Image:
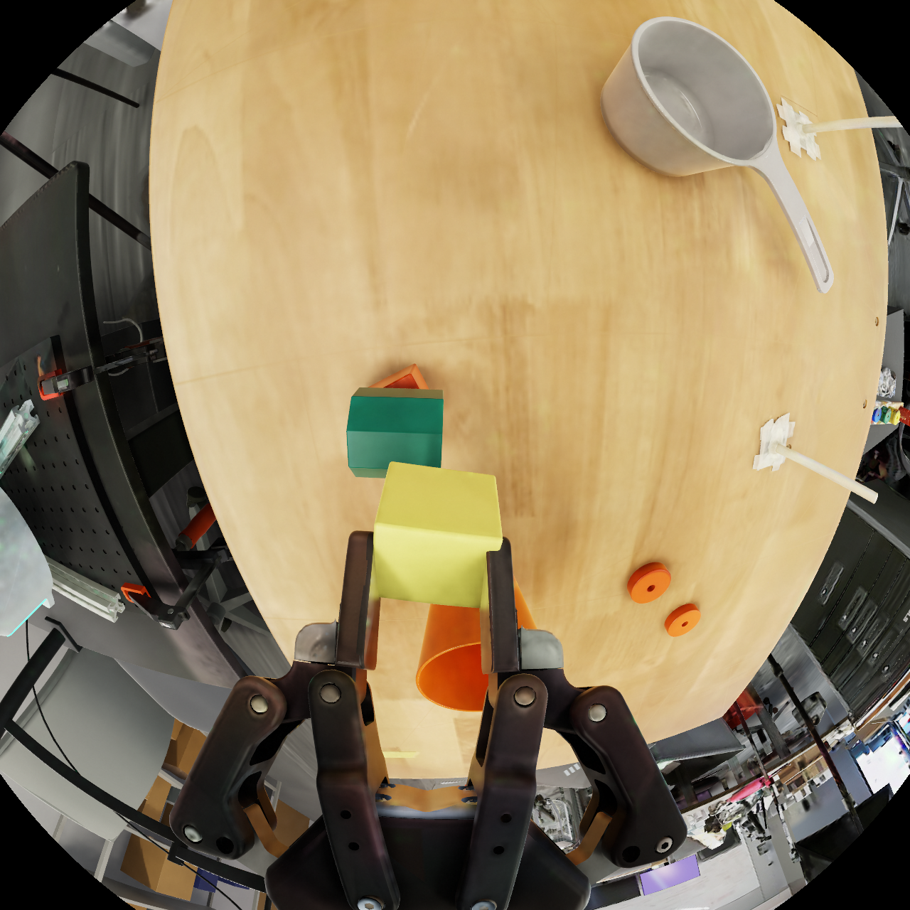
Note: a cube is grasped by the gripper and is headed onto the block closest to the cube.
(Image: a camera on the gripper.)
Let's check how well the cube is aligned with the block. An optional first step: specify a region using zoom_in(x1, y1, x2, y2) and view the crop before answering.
zoom_in(330, 340, 680, 690)
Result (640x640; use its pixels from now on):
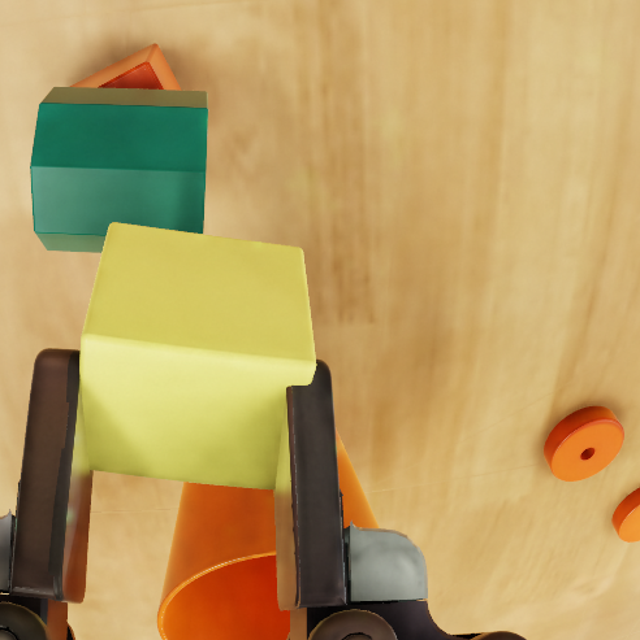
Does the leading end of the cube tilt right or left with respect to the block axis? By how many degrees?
0 deg
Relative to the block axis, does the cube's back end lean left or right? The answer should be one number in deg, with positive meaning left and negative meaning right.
0
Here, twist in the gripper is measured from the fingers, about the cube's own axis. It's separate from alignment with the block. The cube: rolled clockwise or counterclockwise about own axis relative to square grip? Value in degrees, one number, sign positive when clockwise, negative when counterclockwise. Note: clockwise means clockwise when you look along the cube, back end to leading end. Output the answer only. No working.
7
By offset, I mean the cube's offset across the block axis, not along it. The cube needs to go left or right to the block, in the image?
Left
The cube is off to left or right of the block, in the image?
Right
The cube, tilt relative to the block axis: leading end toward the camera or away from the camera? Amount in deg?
Toward, 2 deg
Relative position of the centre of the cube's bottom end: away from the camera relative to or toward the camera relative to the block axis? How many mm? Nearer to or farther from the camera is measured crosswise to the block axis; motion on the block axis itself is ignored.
Away, 5 mm
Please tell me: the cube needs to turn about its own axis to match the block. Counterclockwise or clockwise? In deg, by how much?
Counterclockwise, 5 deg
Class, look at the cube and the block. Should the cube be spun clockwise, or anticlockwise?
anticlockwise
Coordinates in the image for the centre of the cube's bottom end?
[195, 304]
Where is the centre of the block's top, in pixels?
[117, 203]
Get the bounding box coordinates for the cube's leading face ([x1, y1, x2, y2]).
[98, 218, 303, 377]
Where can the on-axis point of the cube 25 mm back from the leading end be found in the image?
[191, 393]
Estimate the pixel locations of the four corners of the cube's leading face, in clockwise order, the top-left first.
[109, 218], [303, 245], [271, 377], [98, 356]
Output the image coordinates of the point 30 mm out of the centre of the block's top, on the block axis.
[97, 271]
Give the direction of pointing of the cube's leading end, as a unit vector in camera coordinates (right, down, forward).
[-0.02, -0.43, 0.90]
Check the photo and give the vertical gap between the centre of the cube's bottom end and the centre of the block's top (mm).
28 mm
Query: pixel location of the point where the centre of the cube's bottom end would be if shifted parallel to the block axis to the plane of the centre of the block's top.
[197, 236]
